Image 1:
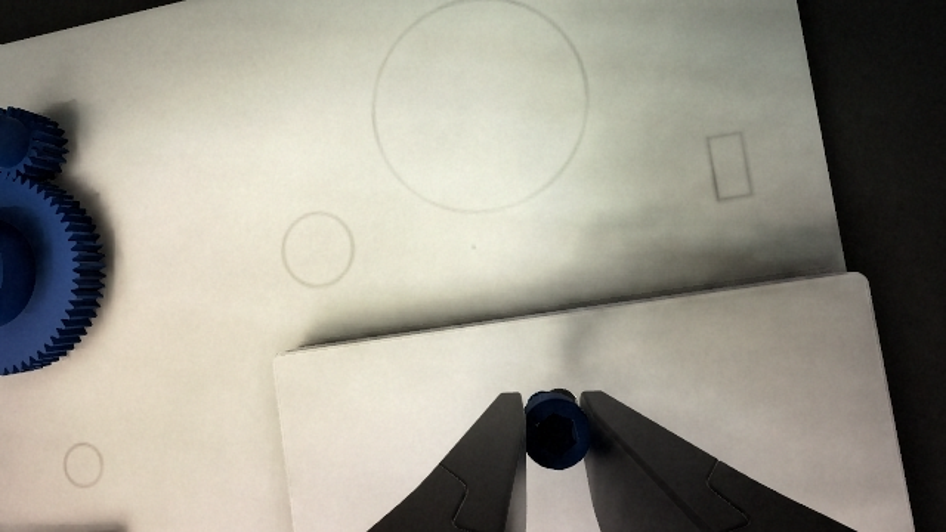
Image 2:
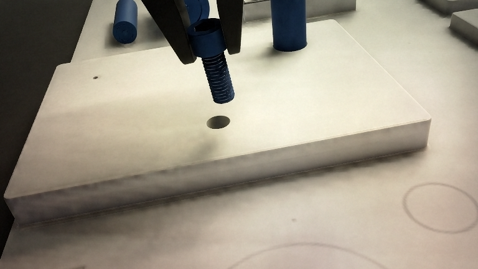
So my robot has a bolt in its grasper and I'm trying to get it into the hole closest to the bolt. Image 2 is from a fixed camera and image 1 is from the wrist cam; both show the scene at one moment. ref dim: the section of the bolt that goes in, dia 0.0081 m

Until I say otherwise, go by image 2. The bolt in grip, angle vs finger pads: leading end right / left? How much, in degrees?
1 deg left
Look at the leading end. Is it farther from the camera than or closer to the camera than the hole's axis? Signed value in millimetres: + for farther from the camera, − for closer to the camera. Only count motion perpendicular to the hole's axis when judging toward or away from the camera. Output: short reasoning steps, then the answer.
Image 2: leading end at (224, 98), hole at (218, 122)
Image 1: leading end at (543, 408), hole at (559, 406)
Let g be the gap along the axis, d the offset away from image 2's camera, and s the offset to the right in image 2
s ≈ 3.7 mm
In image 2 it looks 8.2 mm out along the axis: 0.84 g + 0.54 d - 0.01 s = 8.2
In image 1 it looks 0.3 mm out along the axis: 0.21 g + 0.98 d + 0.04 s = 0.3
Solving: g = 11.3 mm, d = -2.3 mm
Answer: -2.3
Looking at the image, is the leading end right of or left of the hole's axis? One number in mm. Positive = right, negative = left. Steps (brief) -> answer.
Leading end at (224, 98), hole at (218, 122)
Gap along the axis ≈ 11.3 mm
Pushed straight in, it lands at (228, 123)
Its miss has a component of 9.7 px right
Scale that way ≈ 2.63 px/mm
Offset = 9.7 / 2.63 = 3.7 mm
Answer: 3.7
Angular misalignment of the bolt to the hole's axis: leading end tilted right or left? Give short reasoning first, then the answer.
Leading end at (224, 98)
20 mm back along its center line: (211, 49)
If it were straight, that would be at (216, 47)
The difference has a component of 6.2 px left
At about 2.97 px/mm, that's 6.2 / 2.97 = 2.1 mm
Its back end leans asin(2.1 / 20) = 6° that way, so its leading end points right
Answer: Right
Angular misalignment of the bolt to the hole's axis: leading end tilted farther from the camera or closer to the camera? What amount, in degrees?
3 deg farther
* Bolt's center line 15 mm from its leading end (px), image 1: (549, 420)
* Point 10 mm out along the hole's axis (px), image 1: (560, 416)
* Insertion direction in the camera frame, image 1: [0.14, 0.03, 0.99]
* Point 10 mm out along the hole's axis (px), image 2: (214, 99)
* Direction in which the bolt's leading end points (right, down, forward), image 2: [0.20, 0.76, 0.61]
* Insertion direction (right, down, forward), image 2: [0.11, 0.81, 0.57]
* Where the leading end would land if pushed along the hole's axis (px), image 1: (544, 398)
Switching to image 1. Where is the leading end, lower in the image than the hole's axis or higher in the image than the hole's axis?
Higher
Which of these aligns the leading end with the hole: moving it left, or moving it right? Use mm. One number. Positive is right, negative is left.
3.9
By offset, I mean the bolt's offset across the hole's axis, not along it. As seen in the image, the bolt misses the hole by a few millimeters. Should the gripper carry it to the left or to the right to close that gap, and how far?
To the right, 3.9 mm
